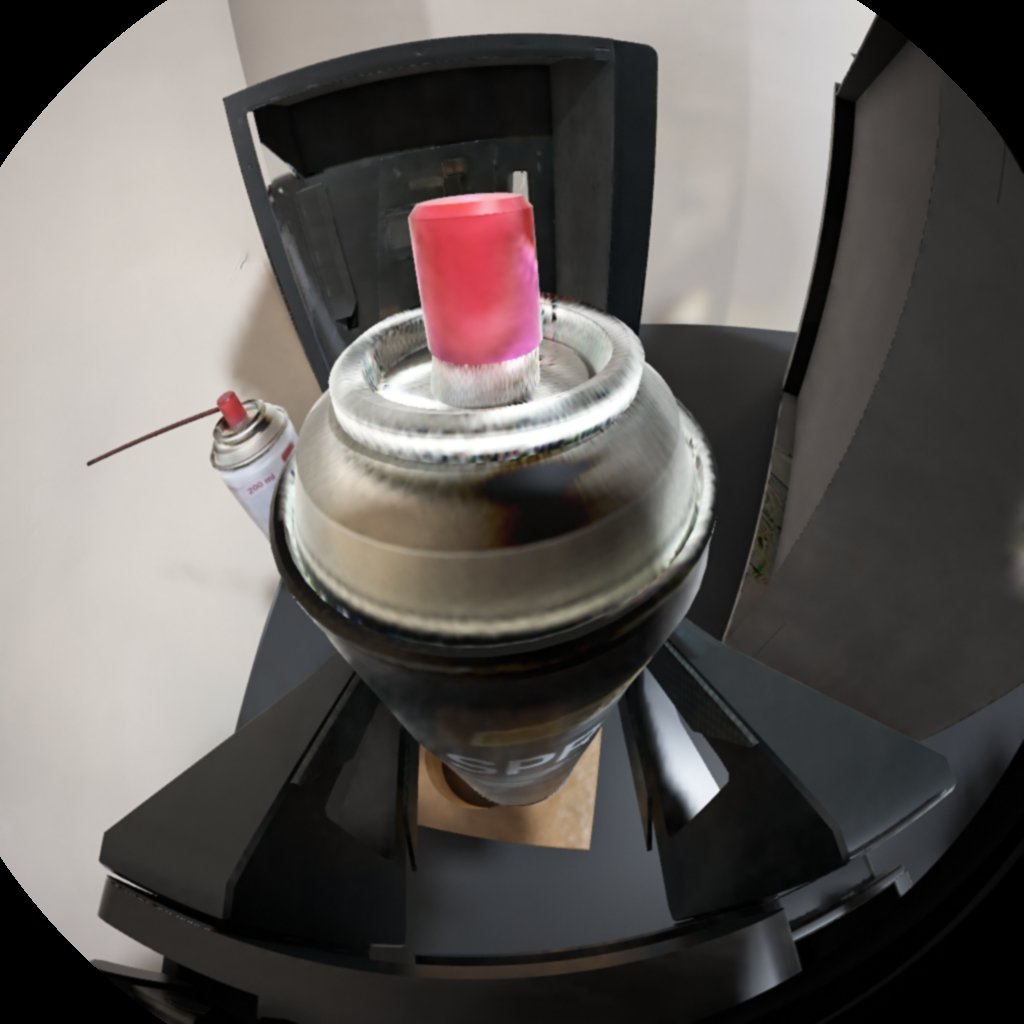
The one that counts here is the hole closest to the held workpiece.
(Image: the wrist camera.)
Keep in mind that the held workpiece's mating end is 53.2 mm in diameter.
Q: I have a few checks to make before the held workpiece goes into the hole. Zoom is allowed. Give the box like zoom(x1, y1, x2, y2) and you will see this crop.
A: zoom(130, 240, 750, 860)
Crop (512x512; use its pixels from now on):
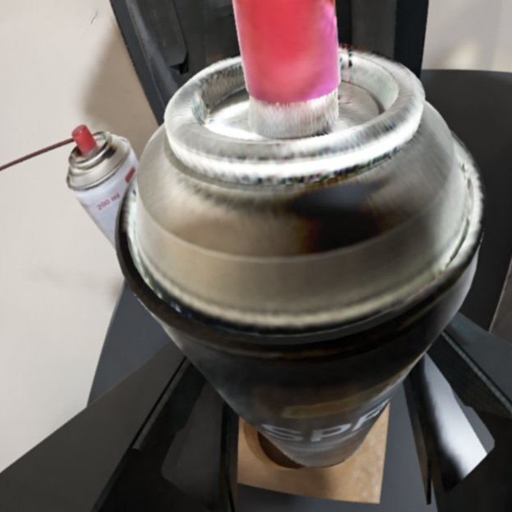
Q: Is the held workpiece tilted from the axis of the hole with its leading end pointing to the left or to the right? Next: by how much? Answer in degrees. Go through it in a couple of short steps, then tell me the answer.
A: Leading end at (319, 419)
50 mm back along its center line: (317, 396)
If it were straight, that would be at (307, 405)
The difference has a component of 10.5 px to the right
At about 2.51 px/mm, that's 10.5 / 2.51 = 4.2 mm
Its back end leans asin(4.2 / 50) = 5° that way, so its leading end points to the left
So: 5° left
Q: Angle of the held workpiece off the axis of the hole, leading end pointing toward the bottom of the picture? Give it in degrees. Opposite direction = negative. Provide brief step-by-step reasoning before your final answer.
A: Leading end at (319, 419)
50 mm back along its center line: (317, 396)
If it were straight, that would be at (307, 405)
The difference has a component of 8.6 px toward the top of the picture
At about 2.39 px/mm, that's 8.6 / 2.39 = 3.6 mm
Its back end leans asin(3.6 / 50) = 4° that way, so its leading end points toward the bottom of the picture
So: 4
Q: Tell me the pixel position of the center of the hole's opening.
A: (286, 426)
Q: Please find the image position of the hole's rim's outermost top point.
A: (287, 384)
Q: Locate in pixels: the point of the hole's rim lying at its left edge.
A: (242, 424)
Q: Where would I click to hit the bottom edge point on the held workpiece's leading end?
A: (319, 468)
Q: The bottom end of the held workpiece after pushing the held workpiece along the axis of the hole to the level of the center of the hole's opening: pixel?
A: (323, 424)
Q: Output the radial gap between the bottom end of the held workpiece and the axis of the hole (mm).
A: 22.6
